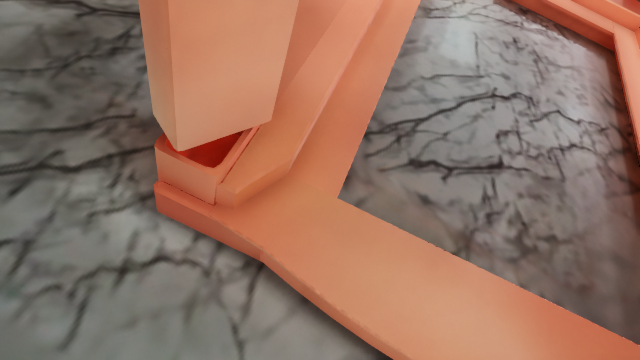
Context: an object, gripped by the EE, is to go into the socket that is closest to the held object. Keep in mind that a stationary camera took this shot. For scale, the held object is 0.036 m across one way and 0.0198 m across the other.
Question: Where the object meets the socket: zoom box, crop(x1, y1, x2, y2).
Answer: crop(110, 0, 340, 230)
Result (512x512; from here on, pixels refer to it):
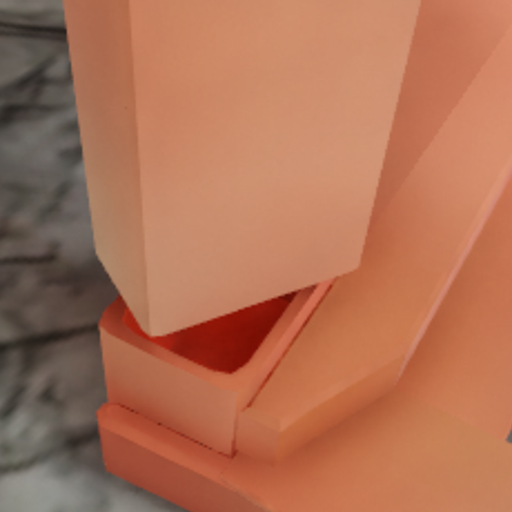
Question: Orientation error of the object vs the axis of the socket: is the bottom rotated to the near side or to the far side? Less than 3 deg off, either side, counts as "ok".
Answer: ok
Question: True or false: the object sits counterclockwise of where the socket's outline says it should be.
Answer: False.
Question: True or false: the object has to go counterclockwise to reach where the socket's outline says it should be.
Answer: True.
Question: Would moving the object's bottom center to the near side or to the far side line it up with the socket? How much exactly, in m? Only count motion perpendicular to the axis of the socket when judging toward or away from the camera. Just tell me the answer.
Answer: Near side, 0.0001 m
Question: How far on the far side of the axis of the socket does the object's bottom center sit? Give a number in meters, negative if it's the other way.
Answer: 0.0001
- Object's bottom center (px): (232, 256)
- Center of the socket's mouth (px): (235, 273)
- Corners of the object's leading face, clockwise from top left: (90, 243), (302, 185), (363, 267), (148, 340)
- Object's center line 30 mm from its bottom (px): (241, 97)
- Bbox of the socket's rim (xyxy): [110, 180, 342, 383]
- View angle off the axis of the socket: 41 deg
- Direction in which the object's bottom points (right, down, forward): [-0.26, 0.54, 0.80]
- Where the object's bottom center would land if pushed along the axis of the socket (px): (231, 272)
